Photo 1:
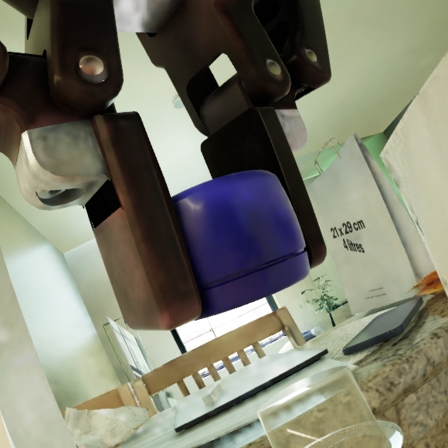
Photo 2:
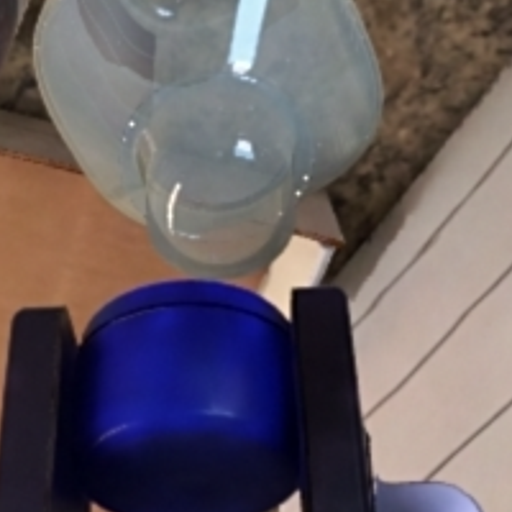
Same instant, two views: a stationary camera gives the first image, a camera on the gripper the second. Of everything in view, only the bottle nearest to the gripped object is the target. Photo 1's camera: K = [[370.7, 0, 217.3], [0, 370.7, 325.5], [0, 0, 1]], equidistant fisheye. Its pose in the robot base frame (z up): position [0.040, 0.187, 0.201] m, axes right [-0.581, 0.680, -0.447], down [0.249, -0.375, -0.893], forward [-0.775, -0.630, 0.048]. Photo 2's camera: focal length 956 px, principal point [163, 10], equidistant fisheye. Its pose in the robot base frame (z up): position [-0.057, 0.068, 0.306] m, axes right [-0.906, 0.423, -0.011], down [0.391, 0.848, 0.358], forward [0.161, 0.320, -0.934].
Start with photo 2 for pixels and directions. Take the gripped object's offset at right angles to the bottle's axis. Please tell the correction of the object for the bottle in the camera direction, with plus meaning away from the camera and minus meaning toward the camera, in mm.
-4.0 mm

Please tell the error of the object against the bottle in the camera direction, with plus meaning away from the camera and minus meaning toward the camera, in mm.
+4.0 mm

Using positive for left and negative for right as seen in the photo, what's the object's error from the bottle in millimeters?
+5.5 mm

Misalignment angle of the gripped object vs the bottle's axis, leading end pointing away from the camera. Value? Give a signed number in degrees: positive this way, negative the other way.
-13

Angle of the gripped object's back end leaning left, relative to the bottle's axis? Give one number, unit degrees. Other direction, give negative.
1

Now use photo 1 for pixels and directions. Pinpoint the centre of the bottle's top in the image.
[302, 389]

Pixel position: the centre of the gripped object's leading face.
[244, 296]

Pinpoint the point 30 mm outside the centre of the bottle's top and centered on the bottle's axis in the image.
[241, 268]

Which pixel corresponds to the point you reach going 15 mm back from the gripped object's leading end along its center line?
[218, 226]

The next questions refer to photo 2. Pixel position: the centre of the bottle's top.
[221, 221]

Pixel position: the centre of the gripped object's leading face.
[188, 343]

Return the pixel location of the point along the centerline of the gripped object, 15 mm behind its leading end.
[189, 438]

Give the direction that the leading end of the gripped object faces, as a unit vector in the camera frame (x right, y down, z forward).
[0.01, -0.55, 0.83]

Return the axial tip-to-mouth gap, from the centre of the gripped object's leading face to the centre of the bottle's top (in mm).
23.5

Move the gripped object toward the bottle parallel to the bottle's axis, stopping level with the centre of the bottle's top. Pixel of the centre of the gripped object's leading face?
[187, 244]

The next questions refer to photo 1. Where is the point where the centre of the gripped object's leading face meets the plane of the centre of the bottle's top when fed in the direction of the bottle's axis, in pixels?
[296, 400]

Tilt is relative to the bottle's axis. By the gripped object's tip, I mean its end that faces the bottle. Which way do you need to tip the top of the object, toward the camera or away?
away

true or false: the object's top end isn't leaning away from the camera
true
